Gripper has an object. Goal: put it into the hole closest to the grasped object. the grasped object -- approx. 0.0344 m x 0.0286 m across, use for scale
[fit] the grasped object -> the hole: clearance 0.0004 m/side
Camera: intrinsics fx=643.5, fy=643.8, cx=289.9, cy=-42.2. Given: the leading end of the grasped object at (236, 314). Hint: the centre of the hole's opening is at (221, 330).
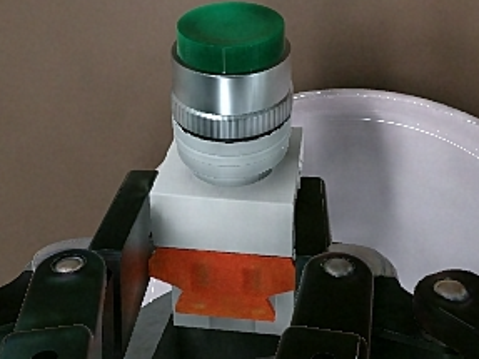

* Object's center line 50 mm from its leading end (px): (233, 148)
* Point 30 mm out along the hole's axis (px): (203, 223)
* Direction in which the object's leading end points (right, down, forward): [-0.01, 0.94, 0.33]
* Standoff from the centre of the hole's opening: 11.0 mm
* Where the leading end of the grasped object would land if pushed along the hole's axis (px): (243, 356)
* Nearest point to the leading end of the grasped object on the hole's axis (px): (214, 291)

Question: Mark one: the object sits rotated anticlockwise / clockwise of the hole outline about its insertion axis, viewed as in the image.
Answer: clockwise

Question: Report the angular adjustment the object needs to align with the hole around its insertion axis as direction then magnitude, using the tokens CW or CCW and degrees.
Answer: CCW 3

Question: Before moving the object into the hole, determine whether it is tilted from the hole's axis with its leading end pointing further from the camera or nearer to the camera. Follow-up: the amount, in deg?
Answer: Further, 21 degrees

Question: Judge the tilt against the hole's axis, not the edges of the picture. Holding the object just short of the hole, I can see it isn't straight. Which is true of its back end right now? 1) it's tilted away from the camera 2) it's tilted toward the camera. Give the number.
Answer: 2

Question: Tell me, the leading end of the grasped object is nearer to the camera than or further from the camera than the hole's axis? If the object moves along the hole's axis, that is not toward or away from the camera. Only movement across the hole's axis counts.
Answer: Nearer

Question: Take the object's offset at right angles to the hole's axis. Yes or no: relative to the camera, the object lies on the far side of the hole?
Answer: No

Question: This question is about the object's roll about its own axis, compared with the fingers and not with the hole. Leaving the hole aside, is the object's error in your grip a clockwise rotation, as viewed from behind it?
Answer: Yes

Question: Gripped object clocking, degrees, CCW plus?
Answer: -6°

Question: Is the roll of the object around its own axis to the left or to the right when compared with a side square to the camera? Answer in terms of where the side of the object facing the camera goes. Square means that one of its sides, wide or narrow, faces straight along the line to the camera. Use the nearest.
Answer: Left

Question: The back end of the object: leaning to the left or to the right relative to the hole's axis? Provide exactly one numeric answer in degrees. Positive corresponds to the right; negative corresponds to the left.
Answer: +6

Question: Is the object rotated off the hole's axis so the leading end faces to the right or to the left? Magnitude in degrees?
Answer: Left, 6 degrees
